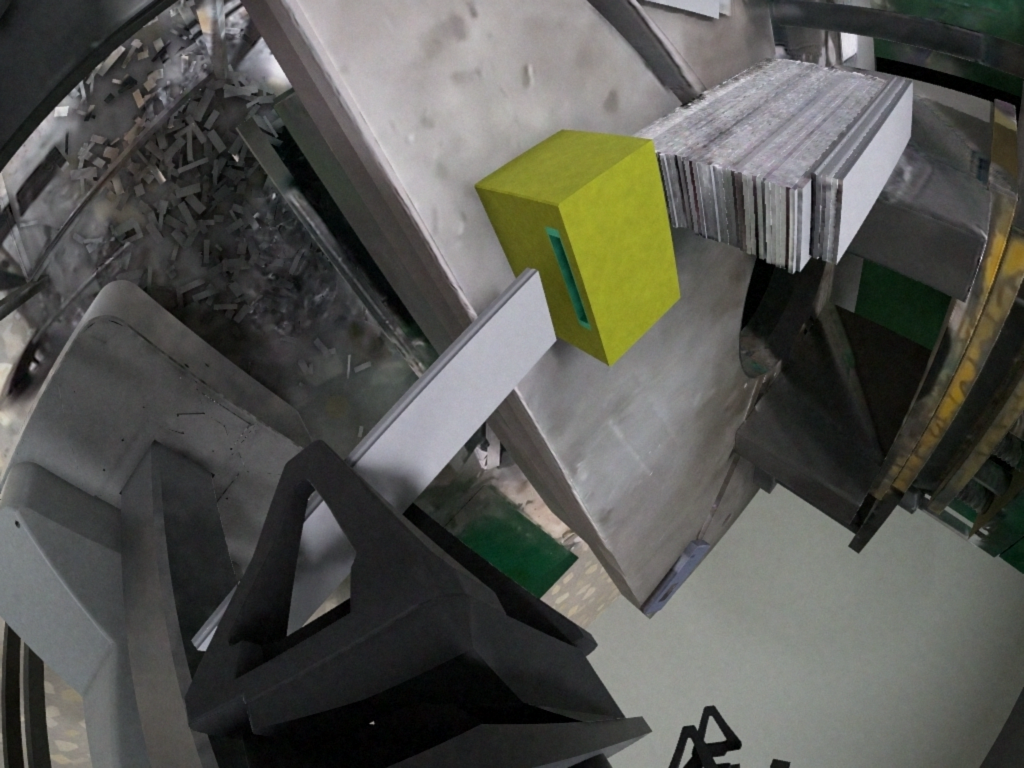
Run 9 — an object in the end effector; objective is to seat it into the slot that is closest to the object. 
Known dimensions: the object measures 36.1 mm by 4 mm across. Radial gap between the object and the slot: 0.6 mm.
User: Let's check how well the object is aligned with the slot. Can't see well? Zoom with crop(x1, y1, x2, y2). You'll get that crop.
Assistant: crop(230, 210, 700, 680)
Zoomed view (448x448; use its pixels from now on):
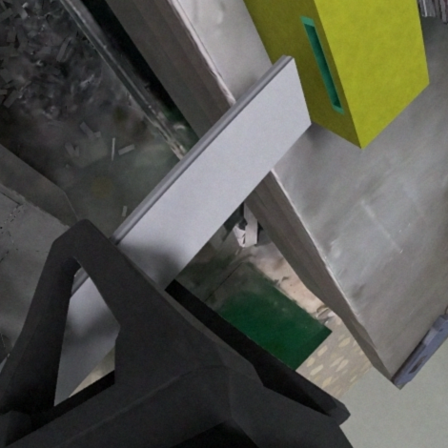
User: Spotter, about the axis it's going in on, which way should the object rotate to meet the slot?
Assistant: Counterclockwise
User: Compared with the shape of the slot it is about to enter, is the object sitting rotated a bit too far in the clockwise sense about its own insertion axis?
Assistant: Yes
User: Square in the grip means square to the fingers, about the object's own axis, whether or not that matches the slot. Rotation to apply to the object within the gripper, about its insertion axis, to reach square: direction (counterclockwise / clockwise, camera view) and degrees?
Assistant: counterclockwise, 14°
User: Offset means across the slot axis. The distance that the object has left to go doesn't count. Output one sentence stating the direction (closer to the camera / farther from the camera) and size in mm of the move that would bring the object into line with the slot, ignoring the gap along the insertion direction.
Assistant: Move it 4.3 mm closer to the camera.
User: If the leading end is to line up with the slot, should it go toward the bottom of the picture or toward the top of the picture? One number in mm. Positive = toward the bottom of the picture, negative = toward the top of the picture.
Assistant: -0.5
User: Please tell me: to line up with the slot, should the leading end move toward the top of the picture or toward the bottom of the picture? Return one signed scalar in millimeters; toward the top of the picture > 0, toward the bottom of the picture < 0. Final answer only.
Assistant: +0.5
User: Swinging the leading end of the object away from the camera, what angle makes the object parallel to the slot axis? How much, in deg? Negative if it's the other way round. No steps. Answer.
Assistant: -3
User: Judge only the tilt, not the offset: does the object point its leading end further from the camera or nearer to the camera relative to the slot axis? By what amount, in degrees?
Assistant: Further, 3°
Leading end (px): (298, 91)
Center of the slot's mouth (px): (324, 68)
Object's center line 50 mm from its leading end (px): (200, 198)
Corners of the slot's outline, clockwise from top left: (303, 23), (314, 26), (342, 109), (332, 104)
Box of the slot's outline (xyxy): [303, 23, 342, 109]
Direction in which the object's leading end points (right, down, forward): [0.64, -0.72, 0.26]
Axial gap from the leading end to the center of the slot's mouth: 11.2 mm
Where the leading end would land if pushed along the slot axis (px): (321, 72)
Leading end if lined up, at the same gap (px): (301, 87)
